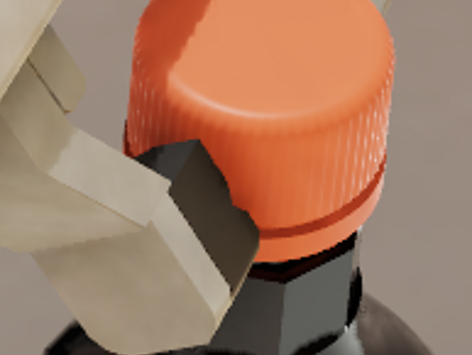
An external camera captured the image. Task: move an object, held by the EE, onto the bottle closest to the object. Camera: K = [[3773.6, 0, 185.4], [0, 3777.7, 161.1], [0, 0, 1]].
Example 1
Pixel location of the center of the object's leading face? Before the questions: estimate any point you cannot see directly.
(252, 168)

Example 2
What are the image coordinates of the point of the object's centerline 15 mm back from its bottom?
(261, 76)

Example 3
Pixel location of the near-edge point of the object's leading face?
(245, 264)

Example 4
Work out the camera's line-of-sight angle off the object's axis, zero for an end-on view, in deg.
44

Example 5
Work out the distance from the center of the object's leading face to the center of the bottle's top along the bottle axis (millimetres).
2.2

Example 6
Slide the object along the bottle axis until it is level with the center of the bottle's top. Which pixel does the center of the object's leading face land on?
(251, 180)

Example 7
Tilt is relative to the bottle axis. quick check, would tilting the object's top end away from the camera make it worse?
yes

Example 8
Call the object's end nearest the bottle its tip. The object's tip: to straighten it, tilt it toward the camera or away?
Away, by 3°.

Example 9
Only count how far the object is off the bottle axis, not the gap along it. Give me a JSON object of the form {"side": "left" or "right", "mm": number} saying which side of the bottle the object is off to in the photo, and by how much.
{"side": "left", "mm": 1.2}

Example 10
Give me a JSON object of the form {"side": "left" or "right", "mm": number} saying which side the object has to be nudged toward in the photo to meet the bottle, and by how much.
{"side": "right", "mm": 1.2}

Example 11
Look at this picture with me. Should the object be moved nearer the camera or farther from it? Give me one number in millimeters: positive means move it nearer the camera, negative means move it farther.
+3.0 mm

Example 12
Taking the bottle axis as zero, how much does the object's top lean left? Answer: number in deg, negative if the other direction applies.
-1
